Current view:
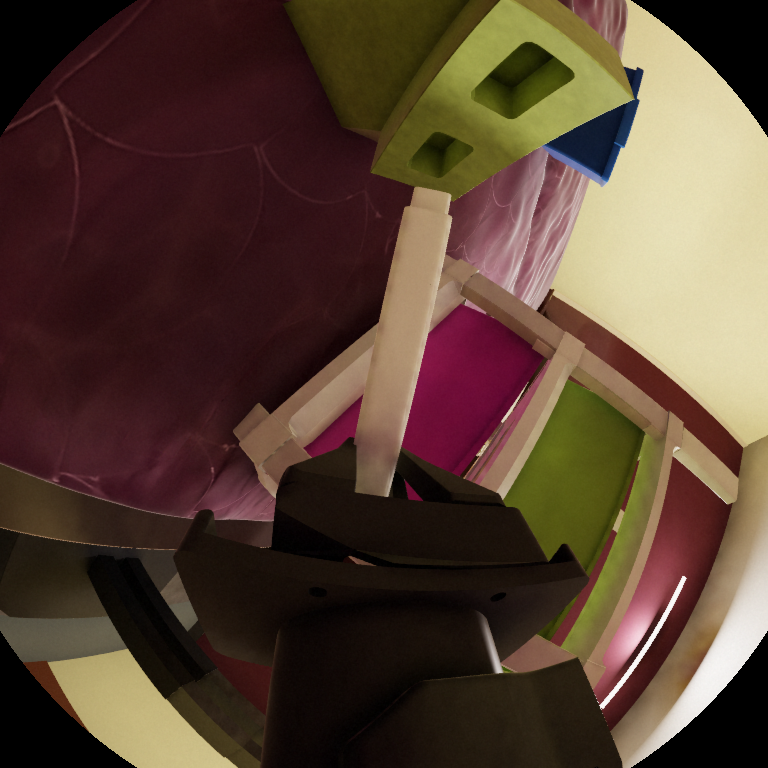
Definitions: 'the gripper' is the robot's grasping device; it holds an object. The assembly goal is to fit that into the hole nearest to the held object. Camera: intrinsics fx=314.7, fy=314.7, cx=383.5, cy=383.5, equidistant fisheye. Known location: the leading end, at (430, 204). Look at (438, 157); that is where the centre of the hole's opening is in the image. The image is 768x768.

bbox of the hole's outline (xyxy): [404, 129, 476, 179]
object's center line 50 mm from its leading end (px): (409, 303)
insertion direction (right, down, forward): [0.18, -0.98, -0.10]
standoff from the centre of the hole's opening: 32.2 mm
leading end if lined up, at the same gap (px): (429, 207)
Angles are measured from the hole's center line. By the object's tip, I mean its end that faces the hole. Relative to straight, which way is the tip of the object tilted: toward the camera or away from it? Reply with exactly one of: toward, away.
toward
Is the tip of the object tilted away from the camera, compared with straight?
No
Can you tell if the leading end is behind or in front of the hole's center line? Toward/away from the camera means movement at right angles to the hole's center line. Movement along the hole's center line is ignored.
in front
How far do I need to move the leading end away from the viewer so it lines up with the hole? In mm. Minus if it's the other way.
+3.2
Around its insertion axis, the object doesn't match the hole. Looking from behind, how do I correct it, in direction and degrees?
Clockwise by 21°
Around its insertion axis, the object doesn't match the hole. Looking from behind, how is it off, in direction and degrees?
Counter-clockwise by 21°
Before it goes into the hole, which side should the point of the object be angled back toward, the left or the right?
It should be angled back toward the left.
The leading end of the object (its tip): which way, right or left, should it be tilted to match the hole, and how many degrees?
Left, 2°
